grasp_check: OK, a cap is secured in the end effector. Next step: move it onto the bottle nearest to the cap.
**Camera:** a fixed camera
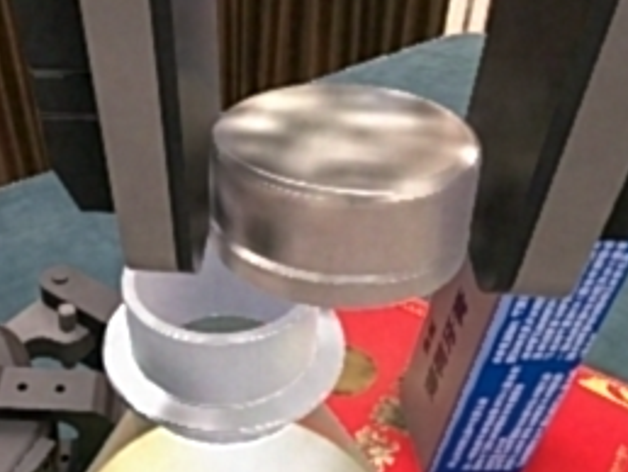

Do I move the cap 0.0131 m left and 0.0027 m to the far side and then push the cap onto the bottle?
Yes. It's already straight, so go ahead.
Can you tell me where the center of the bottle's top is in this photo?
(220, 271)
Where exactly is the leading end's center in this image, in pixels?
(333, 229)
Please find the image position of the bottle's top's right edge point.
(322, 275)
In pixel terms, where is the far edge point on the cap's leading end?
(327, 170)
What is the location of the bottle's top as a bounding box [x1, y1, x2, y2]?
[121, 216, 321, 342]
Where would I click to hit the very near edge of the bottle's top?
(211, 343)
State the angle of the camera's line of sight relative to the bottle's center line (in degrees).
51.5°
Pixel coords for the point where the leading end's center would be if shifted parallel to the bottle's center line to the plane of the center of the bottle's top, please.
(328, 289)
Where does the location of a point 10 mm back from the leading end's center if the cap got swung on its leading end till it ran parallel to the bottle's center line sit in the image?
(340, 150)
